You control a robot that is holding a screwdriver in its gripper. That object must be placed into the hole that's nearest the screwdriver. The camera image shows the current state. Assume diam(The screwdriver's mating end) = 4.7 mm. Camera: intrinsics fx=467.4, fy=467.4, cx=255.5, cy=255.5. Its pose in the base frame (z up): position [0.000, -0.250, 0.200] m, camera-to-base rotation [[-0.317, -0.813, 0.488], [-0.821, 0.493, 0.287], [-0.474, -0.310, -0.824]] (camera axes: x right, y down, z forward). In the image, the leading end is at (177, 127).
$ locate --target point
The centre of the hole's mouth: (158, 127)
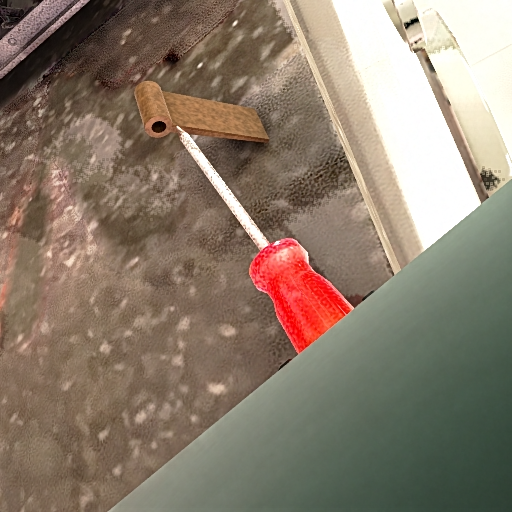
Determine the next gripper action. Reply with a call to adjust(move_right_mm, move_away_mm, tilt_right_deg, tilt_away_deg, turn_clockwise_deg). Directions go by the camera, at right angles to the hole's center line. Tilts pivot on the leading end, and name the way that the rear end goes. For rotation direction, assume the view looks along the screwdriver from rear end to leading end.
adjust(-8.4, -2.1, -12, 3, 0)
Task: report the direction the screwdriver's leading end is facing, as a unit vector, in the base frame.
[0.98, 0.20, 0.04]
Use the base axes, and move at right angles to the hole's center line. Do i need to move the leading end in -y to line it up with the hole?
No
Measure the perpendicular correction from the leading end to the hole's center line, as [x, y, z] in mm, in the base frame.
[0.0, 6.7, 5.5]
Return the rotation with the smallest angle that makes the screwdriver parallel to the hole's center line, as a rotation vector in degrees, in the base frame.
[0, 2, -12]
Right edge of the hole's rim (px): (166, 124)
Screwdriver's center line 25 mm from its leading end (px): (199, 157)
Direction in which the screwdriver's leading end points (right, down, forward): [-0.50, -0.71, 0.51]
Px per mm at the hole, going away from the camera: 1.6
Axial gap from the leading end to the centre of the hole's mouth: 0.0014 m
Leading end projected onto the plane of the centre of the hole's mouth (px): (176, 125)
